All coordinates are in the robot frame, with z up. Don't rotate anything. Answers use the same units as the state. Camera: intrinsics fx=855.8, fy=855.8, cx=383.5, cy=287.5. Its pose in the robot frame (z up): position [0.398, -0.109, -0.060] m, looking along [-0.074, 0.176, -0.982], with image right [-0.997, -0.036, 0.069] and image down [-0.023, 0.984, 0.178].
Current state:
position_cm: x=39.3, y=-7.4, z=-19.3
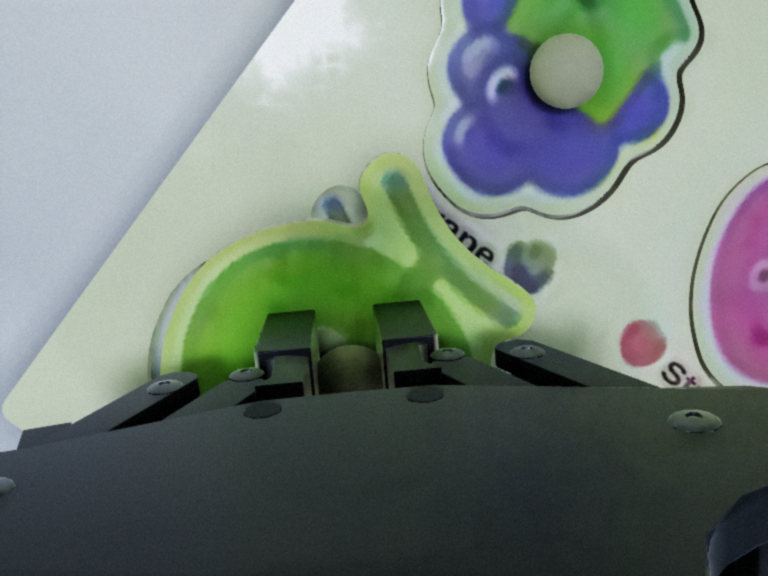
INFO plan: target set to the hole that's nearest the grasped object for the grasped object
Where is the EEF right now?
x=39.3, y=-7.4, z=-19.3
